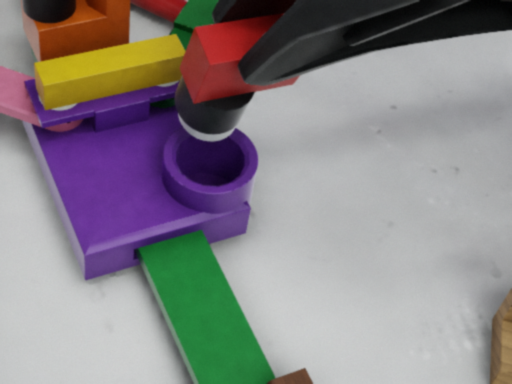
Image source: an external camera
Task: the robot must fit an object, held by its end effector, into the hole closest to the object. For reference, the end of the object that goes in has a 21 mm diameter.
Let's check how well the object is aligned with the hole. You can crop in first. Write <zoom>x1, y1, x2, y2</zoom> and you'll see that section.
<zoom>100, 0, 380, 280</zoom>
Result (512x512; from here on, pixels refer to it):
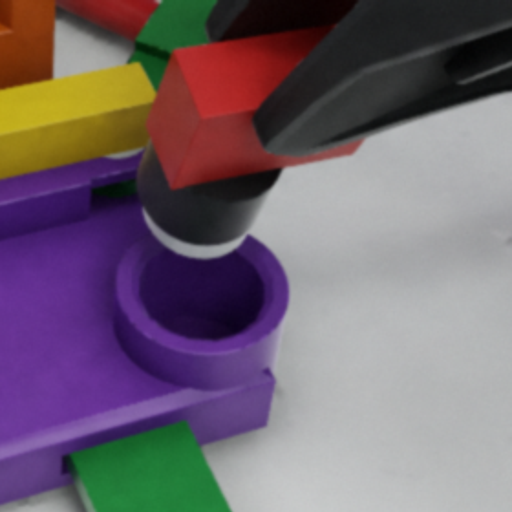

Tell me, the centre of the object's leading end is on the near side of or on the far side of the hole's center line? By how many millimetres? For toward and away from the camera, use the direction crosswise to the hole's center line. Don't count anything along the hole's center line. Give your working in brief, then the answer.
Bottom at [194, 215], hole at [202, 285]
Gap along the axis ≈ 12.7 mm
Pushed straight in, it lands at [189, 259]
Its miss has a component of 24.0 px to the far side
Scale that way ≈ 3.88 px/mm
Offset = 24.0 / 3.88 = 6.2 mm
So: Far side, 6.2 mm

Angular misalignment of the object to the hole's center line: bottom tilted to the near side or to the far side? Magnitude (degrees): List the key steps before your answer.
Bottom at [194, 215]
30 mm back along its center line: [233, 129]
If it were straight, that would be at [208, 101]
The difference has a component of 21.0 px to the near side
At about 3.96 px/mm, that's 21.0 / 3.96 = 5.3 mm
Its rear end leans asin(5.3 / 30) = 10° that way, so its bottom points to the far side
So: Far side, 10°

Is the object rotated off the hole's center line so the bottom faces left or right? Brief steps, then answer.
Bottom at [194, 215]
30 mm back along its center line: [233, 129]
If it were straight, that would be at [208, 101]
The difference has a component of 28.7 px right
At about 5.68 px/mm, that's 28.7 / 5.68 = 5.1 mm
Its rear end leans asin(5.1 / 30) = 10° that way, so its bottom points left
So: Left

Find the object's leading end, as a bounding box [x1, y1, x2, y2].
[141, 169, 246, 262]

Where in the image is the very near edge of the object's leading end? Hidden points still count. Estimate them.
[186, 260]

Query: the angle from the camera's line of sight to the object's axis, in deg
34°

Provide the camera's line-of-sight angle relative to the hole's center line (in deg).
41°

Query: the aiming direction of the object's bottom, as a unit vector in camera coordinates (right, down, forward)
[-0.28, 0.44, 0.86]
